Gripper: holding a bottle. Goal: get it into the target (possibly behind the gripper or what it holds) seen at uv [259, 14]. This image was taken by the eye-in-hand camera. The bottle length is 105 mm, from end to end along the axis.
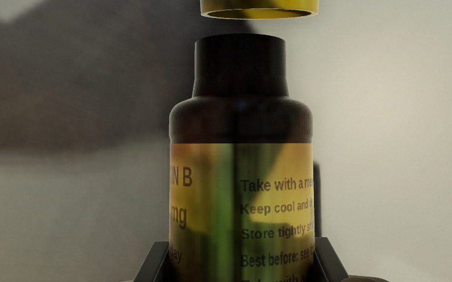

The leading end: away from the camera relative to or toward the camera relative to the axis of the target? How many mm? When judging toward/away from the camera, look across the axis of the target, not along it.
Can't tell exactly from this view: probably between 3.0 mm toward and 12.0 mm away. A closer look or another angle would help.
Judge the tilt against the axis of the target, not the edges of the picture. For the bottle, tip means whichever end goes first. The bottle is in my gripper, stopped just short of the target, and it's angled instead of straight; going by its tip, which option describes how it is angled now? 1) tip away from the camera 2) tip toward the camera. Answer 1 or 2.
1
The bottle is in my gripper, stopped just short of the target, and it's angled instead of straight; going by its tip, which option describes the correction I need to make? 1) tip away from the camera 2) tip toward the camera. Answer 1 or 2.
2
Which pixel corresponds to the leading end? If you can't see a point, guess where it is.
[240, 44]
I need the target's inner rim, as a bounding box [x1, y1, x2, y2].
[207, 8, 311, 19]
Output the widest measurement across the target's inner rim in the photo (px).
104 px
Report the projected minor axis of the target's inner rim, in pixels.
10 px
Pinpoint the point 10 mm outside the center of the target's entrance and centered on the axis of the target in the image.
[258, 43]
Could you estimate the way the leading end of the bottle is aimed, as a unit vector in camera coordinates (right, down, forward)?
[0.00, -0.99, 0.11]
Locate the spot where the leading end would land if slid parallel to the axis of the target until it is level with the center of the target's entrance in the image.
[240, 15]
